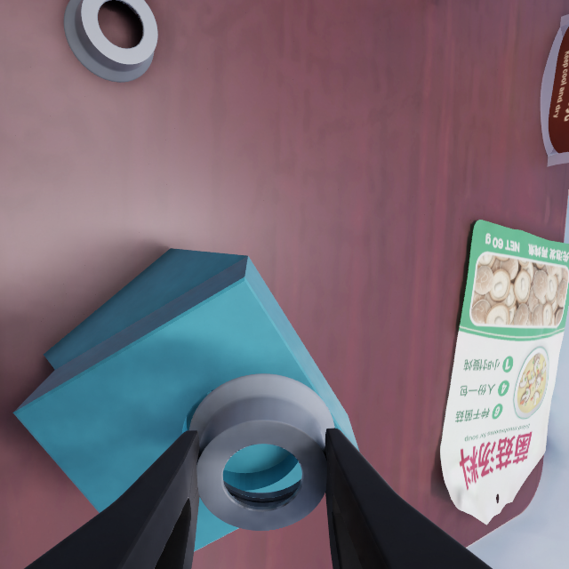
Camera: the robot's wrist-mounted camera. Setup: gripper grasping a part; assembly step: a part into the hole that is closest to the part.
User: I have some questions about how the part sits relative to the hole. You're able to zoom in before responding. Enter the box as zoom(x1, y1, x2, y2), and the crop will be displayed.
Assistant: zoom(100, 180, 430, 510)
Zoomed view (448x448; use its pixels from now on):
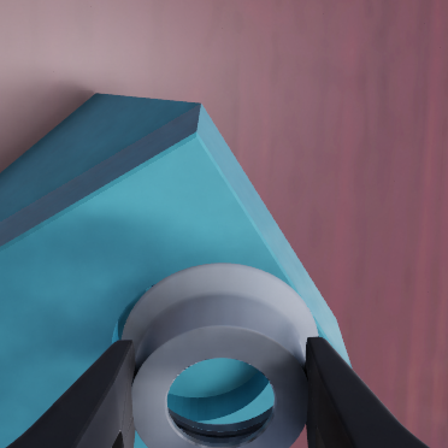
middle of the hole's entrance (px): (195, 350)
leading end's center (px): (220, 349)
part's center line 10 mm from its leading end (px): (220, 384)
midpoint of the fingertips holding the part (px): (221, 366)
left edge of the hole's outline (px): (111, 348)
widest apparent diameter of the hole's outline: 167 px
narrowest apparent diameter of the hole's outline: 145 px
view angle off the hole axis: 34 deg
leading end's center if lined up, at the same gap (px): (189, 432)
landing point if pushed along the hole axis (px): (221, 280)
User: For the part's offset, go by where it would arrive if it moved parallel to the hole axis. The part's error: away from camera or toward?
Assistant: Toward the camera.
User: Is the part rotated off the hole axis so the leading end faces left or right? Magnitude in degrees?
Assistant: 0 deg
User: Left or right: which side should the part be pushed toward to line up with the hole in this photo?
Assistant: left
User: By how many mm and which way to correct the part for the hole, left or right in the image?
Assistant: 5.4 mm left
